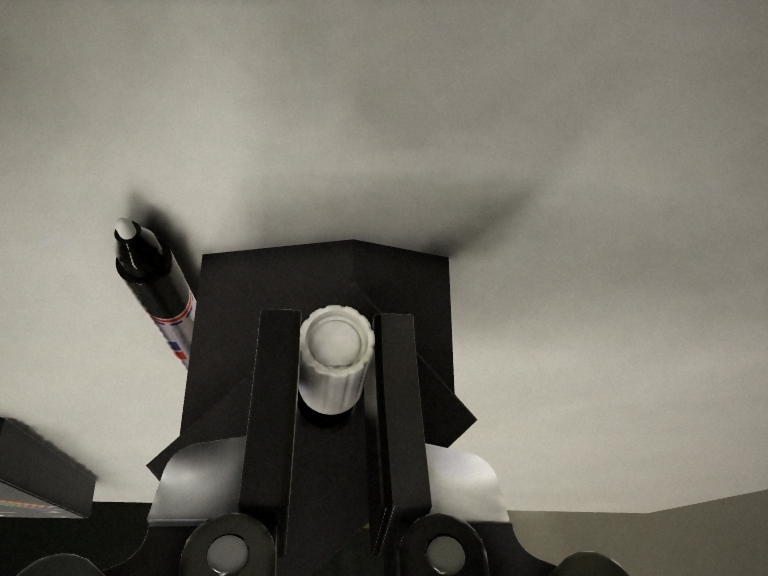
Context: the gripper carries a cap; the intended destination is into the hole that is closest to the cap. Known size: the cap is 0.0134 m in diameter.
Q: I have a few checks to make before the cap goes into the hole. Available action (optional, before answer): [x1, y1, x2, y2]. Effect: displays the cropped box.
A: [260, 300, 440, 480]
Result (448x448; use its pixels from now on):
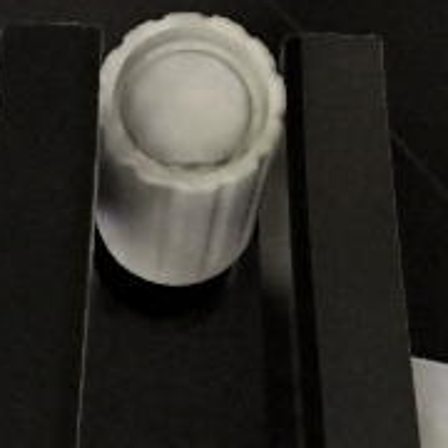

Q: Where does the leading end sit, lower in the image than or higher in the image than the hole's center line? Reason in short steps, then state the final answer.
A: Leading end at (176, 206), hole at (160, 254)
Gap along the axis ≈ 12.0 mm
Pushed straight in, it lands at (178, 203)
Its miss has a component of 51.4 px toward the top of the picture
Scale that way ≈ 11.28 px/mm
Offset = 51.4 / 11.28 = 4.6 mm
Final answer: Higher

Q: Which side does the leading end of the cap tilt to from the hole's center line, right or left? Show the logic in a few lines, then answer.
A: Leading end at (176, 206)
20 mm back along its center line: (186, 132)
If it were straight, that would be at (173, 212)
The difference has a component of 12.6 px right
At about 14.07 px/mm, that's 12.6 / 14.07 = 0.9 mm
Its back end leans asin(0.9 / 20) = 3° that way, so its leading end points left
Final answer: Left

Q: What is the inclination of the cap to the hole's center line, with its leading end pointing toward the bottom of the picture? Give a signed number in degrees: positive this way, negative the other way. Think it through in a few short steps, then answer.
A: Leading end at (176, 206)
20 mm back along its center line: (186, 132)
If it were straight, that would be at (173, 212)
The difference has a component of 79.6 px toward the top of the picture
At about 14.14 px/mm, that's 79.6 / 14.14 = 5.6 mm
Its back end leans asin(5.6 / 20) = 16° that way, so its leading end points toward the bottom of the picture
Final answer: 16

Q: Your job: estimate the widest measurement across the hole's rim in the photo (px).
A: 161

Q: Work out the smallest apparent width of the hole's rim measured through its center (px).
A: 157

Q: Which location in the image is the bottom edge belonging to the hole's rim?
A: (159, 335)

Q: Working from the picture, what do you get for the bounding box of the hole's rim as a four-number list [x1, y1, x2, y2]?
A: [80, 175, 239, 335]

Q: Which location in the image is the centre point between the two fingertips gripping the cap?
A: (183, 106)

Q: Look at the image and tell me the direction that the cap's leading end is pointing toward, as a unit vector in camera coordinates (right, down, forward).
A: [-0.11, 0.39, 0.91]

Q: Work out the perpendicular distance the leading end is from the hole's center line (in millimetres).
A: 4.8
